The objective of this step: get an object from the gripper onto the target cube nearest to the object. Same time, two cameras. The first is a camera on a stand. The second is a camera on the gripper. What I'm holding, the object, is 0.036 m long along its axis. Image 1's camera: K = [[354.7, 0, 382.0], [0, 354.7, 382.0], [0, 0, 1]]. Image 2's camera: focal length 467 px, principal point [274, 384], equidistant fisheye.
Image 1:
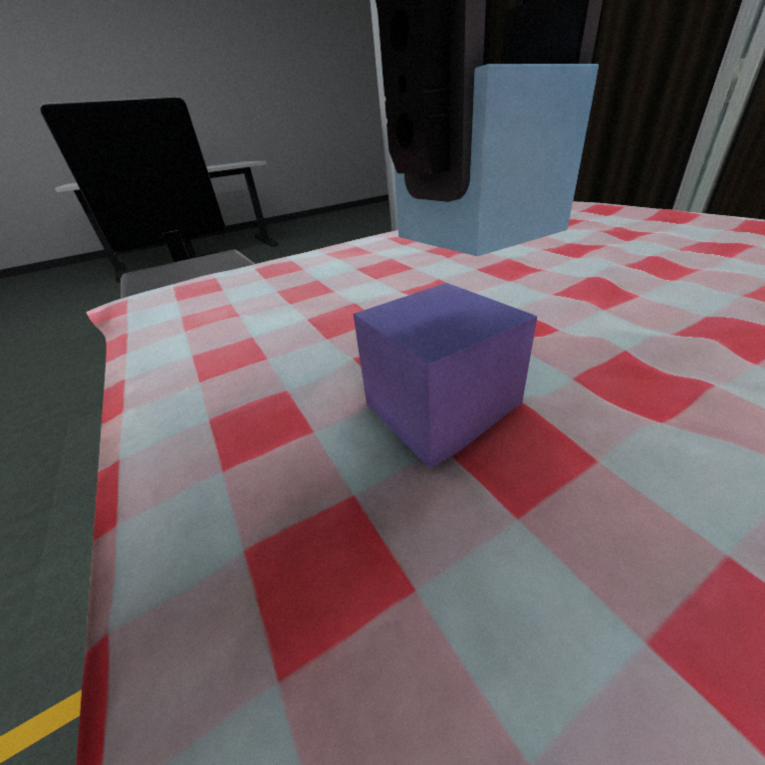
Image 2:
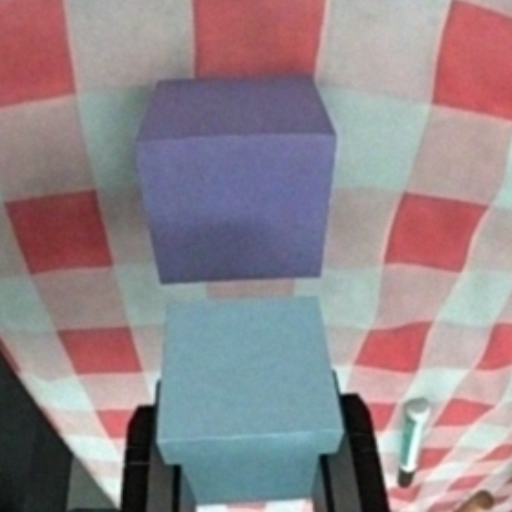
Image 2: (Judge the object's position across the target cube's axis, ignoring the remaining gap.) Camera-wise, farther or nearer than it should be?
Farther
